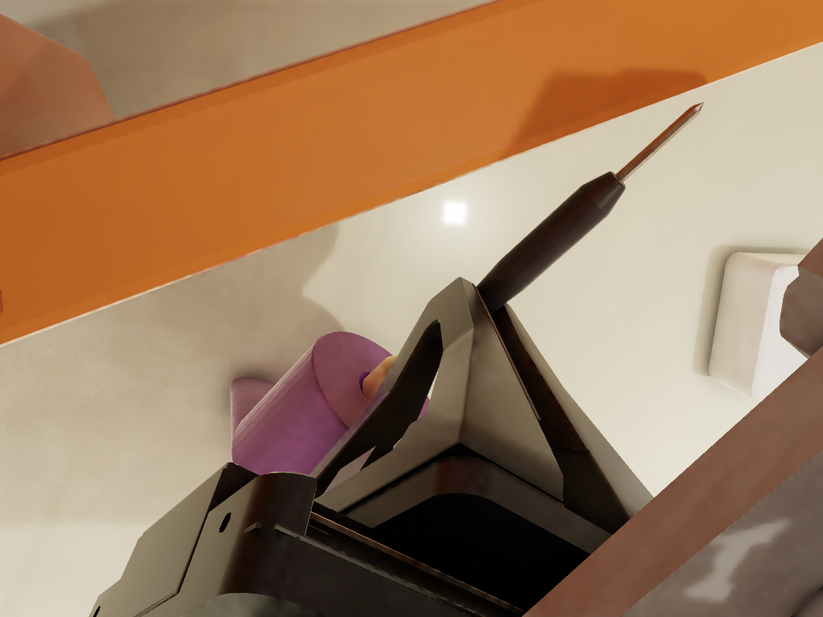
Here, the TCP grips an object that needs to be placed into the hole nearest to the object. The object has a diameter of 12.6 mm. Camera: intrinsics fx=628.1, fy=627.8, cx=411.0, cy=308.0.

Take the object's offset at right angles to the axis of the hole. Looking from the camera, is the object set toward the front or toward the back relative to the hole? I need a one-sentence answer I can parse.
It is set toward the front.
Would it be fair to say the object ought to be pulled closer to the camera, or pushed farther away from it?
pushed
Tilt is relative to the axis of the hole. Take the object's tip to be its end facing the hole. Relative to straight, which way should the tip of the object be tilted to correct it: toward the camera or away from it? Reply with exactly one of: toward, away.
toward
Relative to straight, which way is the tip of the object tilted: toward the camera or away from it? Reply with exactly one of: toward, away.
away
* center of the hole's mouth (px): (380, 393)
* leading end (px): (377, 396)
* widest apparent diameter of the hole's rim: 53 px
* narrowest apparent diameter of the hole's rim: 27 px
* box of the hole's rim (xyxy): [359, 372, 400, 415]
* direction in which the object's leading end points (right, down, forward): [-0.63, 0.61, 0.49]
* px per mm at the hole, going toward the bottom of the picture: 3.4
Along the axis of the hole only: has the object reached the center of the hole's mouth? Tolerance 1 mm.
yes
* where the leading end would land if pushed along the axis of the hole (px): (376, 397)
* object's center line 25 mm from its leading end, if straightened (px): (434, 341)
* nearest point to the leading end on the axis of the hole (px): (381, 392)
